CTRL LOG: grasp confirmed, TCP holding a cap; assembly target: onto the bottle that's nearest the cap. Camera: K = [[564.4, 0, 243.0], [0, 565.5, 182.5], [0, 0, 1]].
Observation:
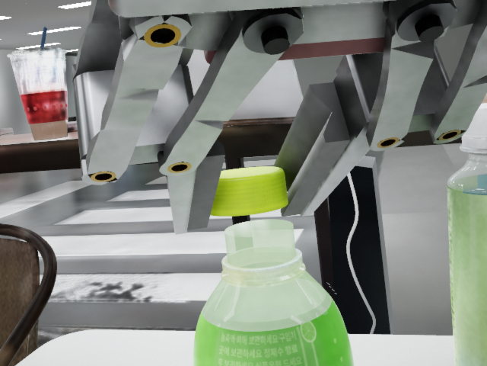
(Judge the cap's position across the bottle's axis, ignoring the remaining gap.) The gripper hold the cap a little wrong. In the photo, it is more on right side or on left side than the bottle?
Left side
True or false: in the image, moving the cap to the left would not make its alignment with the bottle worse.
False
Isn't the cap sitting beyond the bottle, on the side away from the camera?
No
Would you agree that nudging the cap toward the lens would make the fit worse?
Yes
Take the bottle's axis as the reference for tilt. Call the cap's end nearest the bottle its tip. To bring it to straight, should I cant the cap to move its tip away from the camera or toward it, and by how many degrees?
Tip away from the camera, 2°
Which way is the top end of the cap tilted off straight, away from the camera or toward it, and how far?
Away from the camera, 2 degrees
